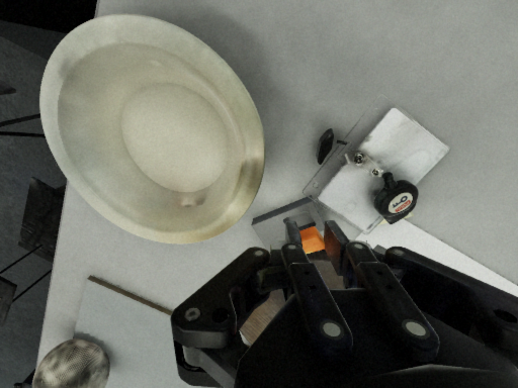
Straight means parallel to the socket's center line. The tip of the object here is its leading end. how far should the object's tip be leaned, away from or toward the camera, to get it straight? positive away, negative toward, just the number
+7°

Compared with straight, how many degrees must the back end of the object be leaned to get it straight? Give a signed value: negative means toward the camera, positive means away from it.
-7°

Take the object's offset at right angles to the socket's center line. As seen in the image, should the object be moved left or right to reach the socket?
Left
